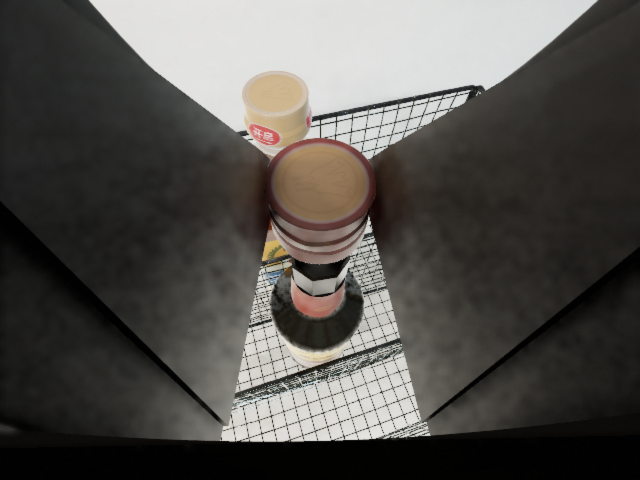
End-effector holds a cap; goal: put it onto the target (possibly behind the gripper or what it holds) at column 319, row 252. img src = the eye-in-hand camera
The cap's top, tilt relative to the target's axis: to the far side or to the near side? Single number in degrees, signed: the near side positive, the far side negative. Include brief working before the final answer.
If it were straight, the cap would be seen about 30° from end-on
It's seen about 29° from end-on
Its top leans 30 - 29 = 1° to the near side, so its bottom points to the far side
Answer: 1
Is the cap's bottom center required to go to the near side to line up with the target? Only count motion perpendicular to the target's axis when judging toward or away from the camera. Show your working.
Bottom at (319, 223), target at (319, 252)
Gap along the axis ≈ 29.3 mm
Pushed straight on, it lands at (318, 257)
Its miss has a component of 5.4 px to the near side
Scale that way ≈ 2.12 px/mm
Offset = 5.4 / 2.12 = 2.5 mm
Answer: no
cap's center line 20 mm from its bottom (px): (319, 189)
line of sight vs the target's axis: 25 deg
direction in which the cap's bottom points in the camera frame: [-0.01, 0.44, 0.90]
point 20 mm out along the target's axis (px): (320, 229)
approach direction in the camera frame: [-0.02, 0.45, 0.89]
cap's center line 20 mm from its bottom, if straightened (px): (320, 188)
